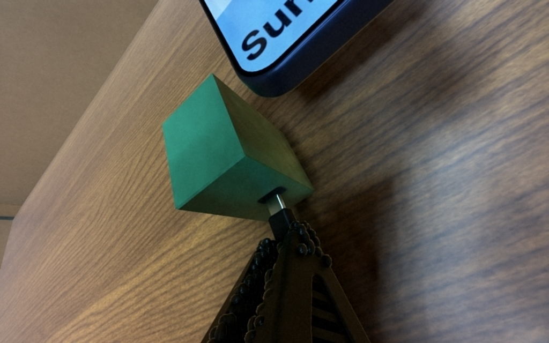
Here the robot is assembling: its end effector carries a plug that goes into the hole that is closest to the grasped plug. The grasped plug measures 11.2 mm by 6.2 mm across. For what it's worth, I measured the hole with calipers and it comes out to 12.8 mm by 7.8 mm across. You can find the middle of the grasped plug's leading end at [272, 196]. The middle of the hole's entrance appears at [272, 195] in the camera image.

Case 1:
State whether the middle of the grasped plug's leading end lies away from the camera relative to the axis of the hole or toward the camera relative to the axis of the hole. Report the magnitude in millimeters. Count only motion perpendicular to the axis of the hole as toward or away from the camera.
Away, 0.3 mm
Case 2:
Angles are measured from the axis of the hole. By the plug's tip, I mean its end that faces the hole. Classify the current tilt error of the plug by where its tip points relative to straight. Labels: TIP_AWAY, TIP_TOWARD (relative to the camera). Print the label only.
TIP_TOWARD
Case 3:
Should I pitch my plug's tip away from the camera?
Yes.
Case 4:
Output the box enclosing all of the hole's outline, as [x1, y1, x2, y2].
[256, 186, 287, 204]
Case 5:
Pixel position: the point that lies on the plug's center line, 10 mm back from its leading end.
[280, 217]
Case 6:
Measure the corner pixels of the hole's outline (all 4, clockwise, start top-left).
[256, 201], [278, 186], [287, 189], [266, 204]
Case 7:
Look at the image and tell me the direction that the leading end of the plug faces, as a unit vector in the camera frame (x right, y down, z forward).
[-0.37, -0.83, 0.42]
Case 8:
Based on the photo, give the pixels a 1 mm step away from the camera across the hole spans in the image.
0.9
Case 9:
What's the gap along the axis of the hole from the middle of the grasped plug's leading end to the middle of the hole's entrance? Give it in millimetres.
0.6 mm
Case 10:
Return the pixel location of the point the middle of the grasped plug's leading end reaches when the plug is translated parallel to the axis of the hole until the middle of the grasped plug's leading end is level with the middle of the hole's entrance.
[271, 195]
